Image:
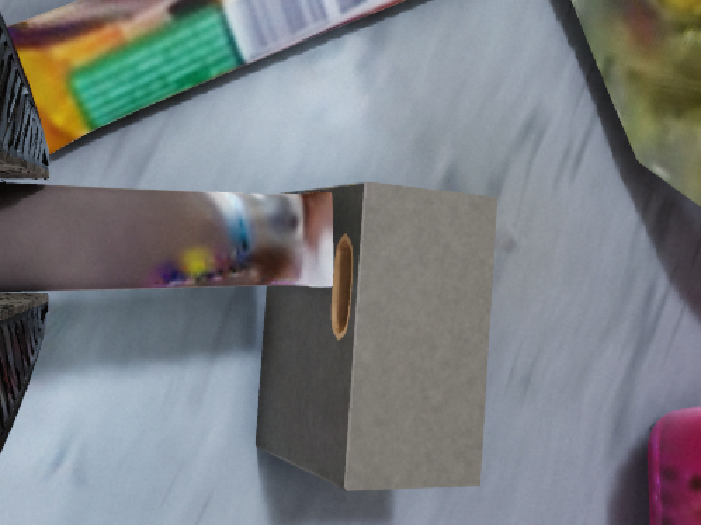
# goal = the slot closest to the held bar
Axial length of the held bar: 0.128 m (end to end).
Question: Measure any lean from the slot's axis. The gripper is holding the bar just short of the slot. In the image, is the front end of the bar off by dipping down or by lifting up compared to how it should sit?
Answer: up

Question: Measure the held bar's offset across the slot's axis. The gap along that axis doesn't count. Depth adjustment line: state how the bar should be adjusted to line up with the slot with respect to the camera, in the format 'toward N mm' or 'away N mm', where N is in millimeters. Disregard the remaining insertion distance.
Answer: away 7.3 mm

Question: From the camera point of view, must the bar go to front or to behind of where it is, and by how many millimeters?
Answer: To behind, 7.3 mm

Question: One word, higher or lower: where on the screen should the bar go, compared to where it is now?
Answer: lower

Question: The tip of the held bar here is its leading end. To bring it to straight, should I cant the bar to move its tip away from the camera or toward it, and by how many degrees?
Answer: Tip toward the camera, 12°

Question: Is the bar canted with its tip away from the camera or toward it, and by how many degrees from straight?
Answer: Tip away from the camera, 12°
